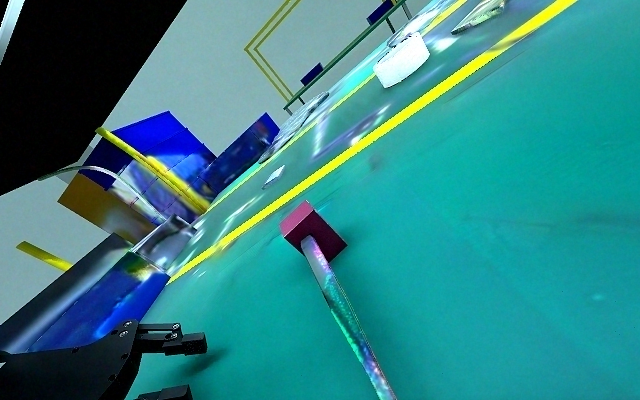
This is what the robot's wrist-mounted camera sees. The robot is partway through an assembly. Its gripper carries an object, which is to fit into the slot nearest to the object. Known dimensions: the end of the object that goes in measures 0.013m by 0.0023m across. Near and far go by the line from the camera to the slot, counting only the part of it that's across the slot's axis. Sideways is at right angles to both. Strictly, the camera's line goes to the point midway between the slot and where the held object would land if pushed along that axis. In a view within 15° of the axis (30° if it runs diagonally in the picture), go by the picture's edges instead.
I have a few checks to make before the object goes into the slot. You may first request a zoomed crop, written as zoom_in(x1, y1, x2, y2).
zoom_in(250, 200, 350, 300)
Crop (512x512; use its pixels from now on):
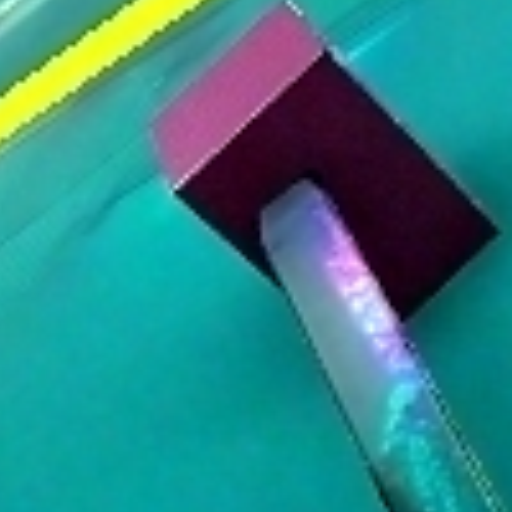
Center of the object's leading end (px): (283, 198)
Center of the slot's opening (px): (287, 201)
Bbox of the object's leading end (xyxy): [257, 176, 310, 219]
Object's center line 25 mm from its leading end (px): (326, 279)
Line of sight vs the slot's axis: 29.3°
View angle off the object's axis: 31.4°
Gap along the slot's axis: 1.2 mm
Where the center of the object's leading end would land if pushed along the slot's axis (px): (282, 194)
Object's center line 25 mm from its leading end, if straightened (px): (322, 274)

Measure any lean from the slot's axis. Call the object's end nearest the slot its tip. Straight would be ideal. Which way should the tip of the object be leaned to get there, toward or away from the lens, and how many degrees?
Away from the lens, 2.3°

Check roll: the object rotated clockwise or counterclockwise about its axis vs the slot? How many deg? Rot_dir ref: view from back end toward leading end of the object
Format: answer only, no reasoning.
6.1° clockwise

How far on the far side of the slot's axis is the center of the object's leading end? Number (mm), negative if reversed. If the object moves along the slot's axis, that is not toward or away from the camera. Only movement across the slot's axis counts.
-1.5

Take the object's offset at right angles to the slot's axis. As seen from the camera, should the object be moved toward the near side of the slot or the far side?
far
